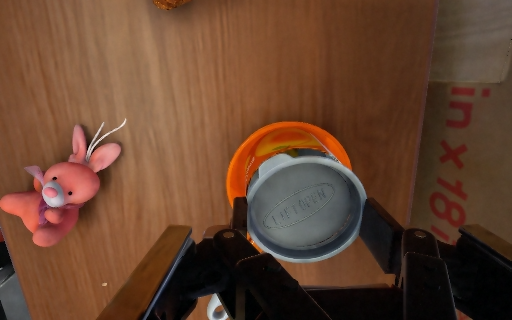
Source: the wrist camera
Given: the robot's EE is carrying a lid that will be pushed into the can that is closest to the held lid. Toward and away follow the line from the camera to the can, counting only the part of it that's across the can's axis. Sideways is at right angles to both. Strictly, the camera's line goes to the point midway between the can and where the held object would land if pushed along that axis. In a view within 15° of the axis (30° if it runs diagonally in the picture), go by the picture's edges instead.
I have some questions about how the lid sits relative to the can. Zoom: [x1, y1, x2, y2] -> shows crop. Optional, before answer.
[210, 80, 410, 280]
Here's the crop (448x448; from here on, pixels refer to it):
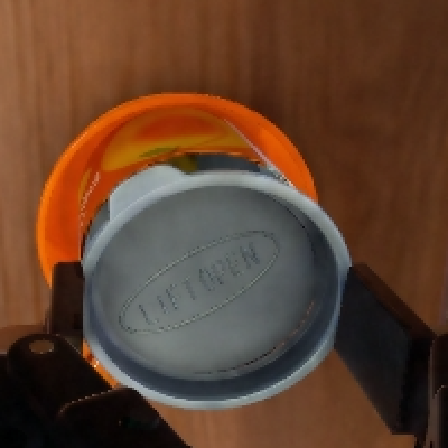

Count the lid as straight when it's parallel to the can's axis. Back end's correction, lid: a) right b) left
a

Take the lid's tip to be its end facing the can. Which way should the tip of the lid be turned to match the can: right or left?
Left

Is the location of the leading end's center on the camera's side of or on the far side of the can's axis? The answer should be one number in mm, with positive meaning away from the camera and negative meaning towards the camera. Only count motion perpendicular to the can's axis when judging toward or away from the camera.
-0.4

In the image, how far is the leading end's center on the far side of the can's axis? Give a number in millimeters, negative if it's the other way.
-0.4

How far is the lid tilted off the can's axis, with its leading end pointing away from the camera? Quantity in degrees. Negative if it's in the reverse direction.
-4

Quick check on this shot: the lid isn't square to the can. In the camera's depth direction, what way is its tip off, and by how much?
Toward the camera, 4°
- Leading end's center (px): (207, 281)
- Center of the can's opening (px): (198, 262)
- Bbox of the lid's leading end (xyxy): [87, 170, 327, 377]
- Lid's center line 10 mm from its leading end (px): (214, 303)
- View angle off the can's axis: 27°
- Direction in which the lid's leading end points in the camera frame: [-0.03, -0.38, 0.92]
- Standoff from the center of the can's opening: 12.2 mm
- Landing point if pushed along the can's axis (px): (198, 261)
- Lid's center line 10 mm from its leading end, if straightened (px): (215, 300)
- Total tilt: 5°
